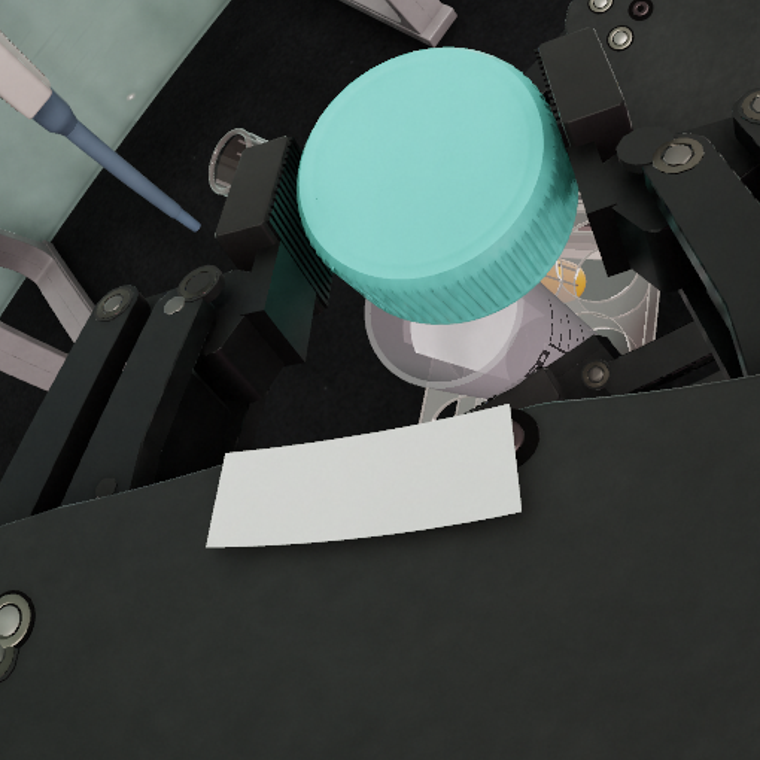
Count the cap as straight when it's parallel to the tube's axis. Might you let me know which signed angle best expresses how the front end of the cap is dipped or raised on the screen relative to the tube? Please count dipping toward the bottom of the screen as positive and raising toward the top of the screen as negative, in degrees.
+4°
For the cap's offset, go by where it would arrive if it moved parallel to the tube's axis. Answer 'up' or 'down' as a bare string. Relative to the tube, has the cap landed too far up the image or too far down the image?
up
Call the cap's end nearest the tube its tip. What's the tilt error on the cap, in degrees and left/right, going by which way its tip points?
2° left
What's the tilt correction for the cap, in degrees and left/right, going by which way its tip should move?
2° right
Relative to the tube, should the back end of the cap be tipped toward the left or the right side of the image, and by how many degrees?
Toward the left side, 2 degrees
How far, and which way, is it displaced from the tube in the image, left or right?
10.9 mm right
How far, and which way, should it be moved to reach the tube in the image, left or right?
10.9 mm left
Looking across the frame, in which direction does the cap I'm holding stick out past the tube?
To the right.
